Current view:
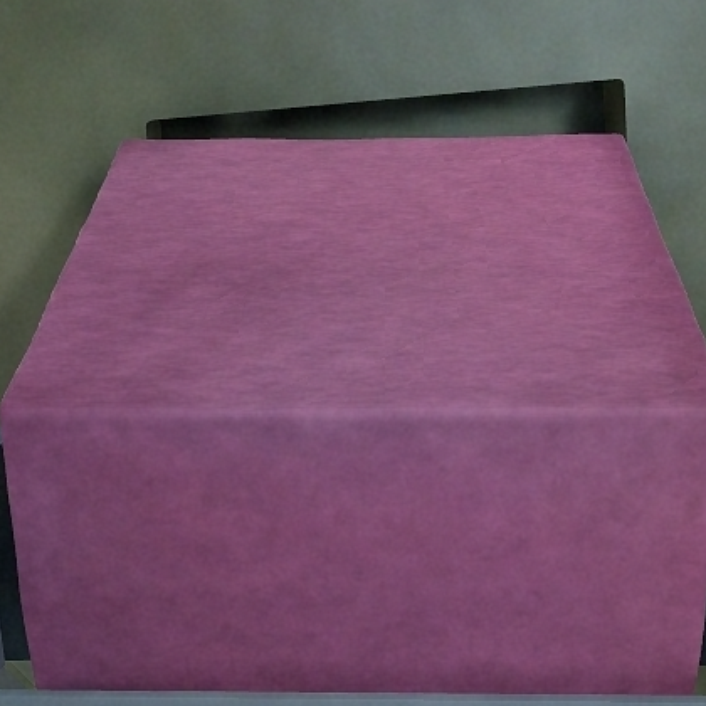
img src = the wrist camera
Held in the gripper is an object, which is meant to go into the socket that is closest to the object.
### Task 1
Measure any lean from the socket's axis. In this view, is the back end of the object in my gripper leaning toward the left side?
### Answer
Yes

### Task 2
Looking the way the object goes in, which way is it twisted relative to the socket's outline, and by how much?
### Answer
Clockwise, 4°

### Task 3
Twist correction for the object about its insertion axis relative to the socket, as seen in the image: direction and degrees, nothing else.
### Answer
counterclockwise 4°

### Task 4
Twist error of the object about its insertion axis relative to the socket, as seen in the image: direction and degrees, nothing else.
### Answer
clockwise 4°

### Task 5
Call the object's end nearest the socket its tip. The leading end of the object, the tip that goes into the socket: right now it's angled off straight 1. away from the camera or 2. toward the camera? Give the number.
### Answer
2

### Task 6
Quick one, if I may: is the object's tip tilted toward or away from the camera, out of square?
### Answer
Toward

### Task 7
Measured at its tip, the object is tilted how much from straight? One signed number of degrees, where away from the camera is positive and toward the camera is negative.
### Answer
-14°

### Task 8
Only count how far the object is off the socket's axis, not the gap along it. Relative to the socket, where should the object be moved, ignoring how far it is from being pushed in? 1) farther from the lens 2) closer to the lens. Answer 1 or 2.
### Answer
1

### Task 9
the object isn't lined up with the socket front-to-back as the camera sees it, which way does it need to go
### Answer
back, away from the camera

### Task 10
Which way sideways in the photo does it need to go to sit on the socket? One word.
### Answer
right

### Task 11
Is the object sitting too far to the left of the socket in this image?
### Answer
Yes
